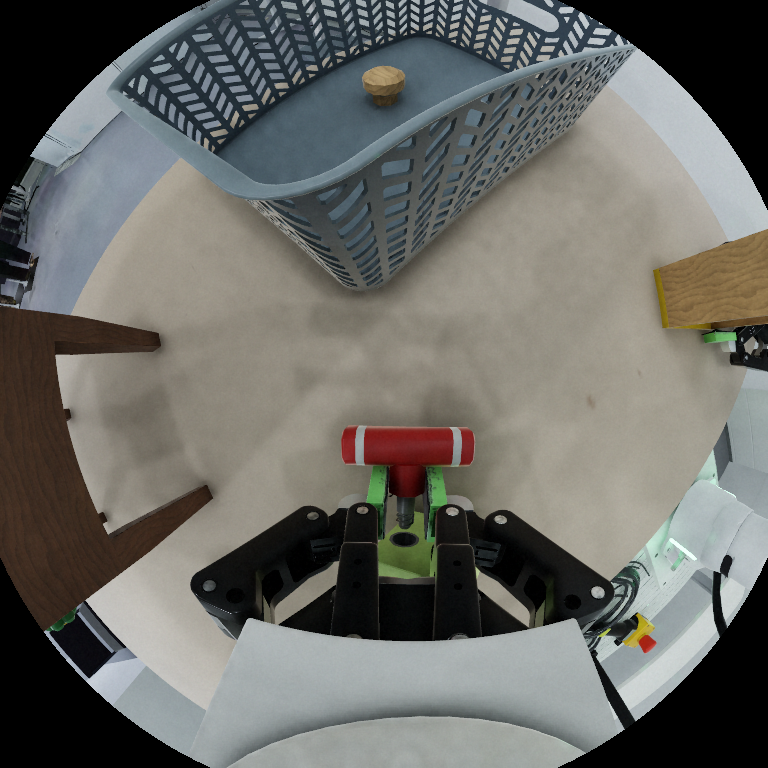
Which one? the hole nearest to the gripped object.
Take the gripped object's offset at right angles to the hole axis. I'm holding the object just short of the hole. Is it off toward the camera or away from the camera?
It's off toward the camera.
